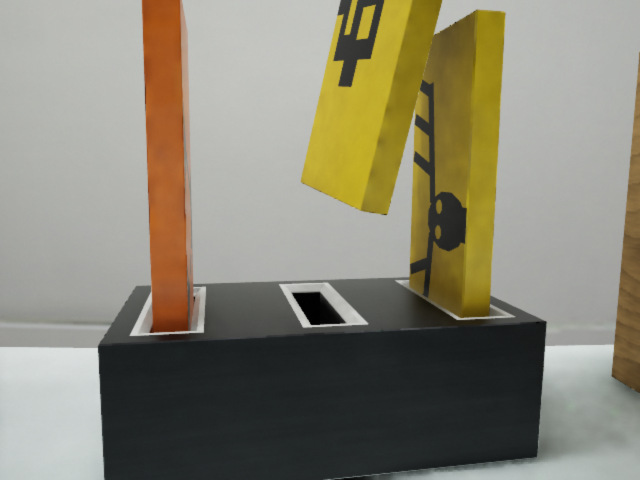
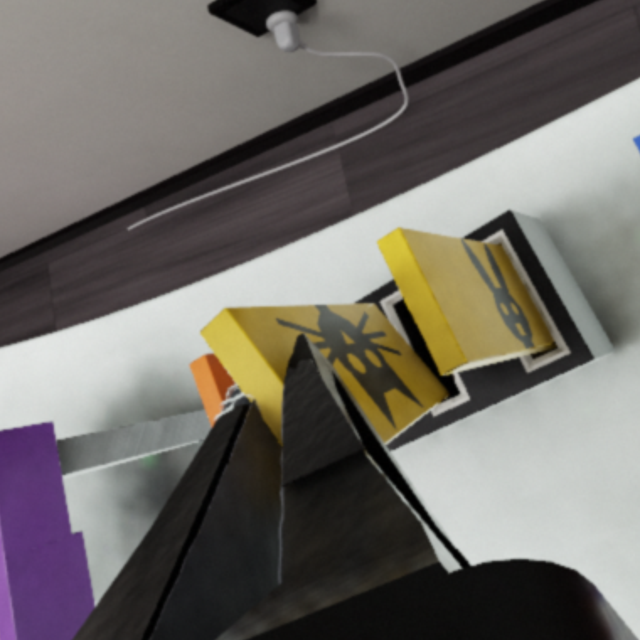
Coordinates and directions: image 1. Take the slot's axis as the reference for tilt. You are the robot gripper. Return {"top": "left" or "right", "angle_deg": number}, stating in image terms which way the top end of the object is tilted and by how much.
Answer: {"top": "right", "angle_deg": 12}
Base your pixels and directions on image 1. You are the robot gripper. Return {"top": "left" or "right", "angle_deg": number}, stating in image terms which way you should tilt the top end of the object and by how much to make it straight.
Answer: {"top": "left", "angle_deg": 12}
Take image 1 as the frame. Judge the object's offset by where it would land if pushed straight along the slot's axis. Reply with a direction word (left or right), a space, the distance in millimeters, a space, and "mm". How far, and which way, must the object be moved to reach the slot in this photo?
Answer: left 4.9 mm
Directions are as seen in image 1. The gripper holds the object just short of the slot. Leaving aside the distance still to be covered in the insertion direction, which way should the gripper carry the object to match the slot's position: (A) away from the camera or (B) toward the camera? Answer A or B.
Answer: A
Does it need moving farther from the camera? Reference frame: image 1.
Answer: Yes.
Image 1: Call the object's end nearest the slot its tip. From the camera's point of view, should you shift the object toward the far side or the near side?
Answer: The far side
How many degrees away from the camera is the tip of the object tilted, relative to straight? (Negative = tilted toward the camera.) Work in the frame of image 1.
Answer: 3°
